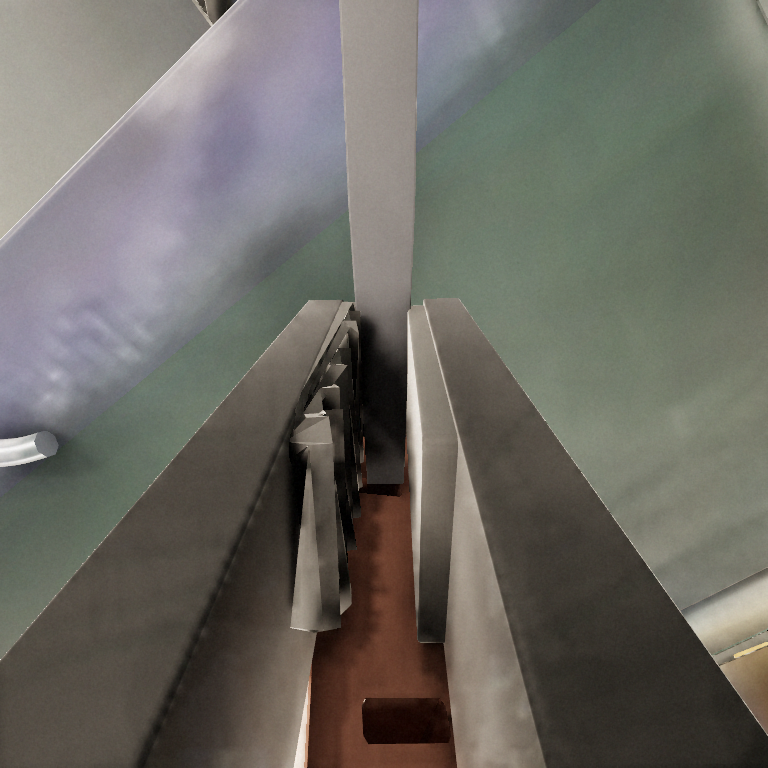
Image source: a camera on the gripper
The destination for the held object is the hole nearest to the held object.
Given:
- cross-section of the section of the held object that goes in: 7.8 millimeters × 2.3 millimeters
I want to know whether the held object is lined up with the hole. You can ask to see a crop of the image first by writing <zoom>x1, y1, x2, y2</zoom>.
<zoom>300, 360, 480, 540</zoom>
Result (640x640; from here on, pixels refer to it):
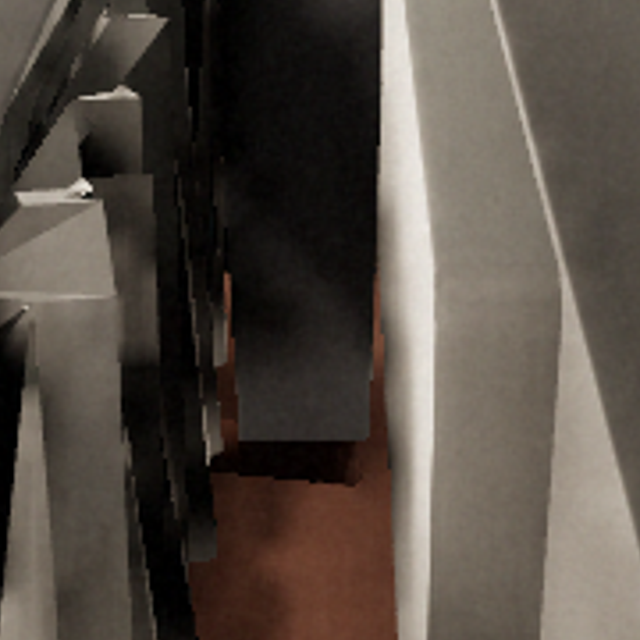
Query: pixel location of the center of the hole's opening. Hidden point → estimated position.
[270, 450]
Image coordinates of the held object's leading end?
[304, 432]
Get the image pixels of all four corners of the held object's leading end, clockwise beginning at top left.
[239, 424], [368, 423], [370, 441], [237, 442]
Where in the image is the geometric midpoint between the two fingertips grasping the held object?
[300, 45]
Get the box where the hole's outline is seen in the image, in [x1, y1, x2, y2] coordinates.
[179, 417, 360, 485]
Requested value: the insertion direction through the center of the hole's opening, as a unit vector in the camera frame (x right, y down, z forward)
[-0.21, 0.88, 0.42]
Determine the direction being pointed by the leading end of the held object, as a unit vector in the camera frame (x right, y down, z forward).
[0.01, 0.98, 0.20]
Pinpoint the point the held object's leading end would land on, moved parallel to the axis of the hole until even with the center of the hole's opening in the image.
[299, 451]
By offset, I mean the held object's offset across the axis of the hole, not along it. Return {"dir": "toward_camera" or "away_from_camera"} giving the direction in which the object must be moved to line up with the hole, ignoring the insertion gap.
{"dir": "toward_camera"}
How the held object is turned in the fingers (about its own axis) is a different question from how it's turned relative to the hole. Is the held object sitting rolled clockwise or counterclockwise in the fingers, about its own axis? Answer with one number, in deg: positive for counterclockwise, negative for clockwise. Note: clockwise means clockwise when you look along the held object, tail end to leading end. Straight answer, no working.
+1
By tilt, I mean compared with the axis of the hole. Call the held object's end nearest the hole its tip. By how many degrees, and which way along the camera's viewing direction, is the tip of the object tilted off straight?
12° toward the camera
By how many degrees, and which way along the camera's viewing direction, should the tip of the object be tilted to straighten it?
12° away from the camera
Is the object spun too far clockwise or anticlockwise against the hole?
clockwise
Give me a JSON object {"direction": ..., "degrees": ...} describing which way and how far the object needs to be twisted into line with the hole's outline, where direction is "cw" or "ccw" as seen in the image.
{"direction": "ccw", "degrees": 8}
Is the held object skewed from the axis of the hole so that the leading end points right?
Yes
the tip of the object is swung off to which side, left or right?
right
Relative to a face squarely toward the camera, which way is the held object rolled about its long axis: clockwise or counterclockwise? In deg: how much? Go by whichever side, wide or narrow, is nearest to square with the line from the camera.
0 deg
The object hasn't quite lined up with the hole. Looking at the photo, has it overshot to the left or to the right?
It has overshot to the right.
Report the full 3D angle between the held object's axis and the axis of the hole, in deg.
18
